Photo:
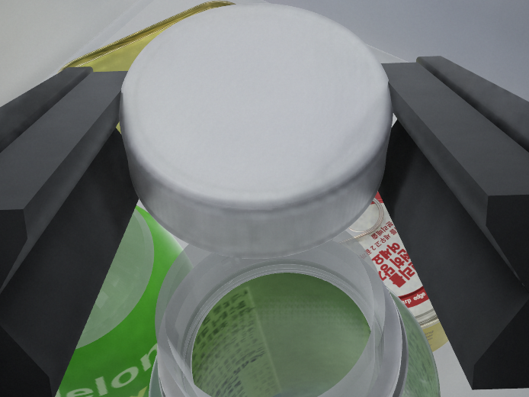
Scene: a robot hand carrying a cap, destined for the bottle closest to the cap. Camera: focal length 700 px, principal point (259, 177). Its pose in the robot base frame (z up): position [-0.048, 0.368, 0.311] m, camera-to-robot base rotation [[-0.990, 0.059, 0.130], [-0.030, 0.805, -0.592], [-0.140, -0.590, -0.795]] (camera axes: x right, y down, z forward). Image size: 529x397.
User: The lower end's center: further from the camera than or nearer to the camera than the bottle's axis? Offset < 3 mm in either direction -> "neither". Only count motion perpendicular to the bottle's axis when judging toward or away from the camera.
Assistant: further
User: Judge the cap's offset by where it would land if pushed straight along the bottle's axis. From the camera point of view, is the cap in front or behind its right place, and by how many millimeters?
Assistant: Behind, 22 mm
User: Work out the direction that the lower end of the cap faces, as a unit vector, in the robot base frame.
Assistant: [0.13, -0.02, -0.99]
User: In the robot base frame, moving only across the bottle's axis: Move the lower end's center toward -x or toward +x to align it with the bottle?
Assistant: -x
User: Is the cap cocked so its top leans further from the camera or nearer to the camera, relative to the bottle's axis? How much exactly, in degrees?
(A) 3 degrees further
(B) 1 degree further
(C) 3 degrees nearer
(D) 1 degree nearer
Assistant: C
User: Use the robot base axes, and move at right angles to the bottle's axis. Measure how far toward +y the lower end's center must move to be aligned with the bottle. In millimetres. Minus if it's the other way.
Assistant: 23
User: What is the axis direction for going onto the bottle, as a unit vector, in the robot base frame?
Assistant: [0.00, 0.00, -1.00]
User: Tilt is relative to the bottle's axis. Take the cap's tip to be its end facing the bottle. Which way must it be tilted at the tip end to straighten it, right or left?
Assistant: right
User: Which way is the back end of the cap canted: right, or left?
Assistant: It's canted right.
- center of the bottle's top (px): (267, 304)
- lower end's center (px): (256, 146)
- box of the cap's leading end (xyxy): [129, 55, 385, 259]
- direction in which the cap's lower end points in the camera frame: [0.01, 0.58, 0.81]
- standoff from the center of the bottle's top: 9 mm
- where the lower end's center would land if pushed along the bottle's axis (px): (264, 181)
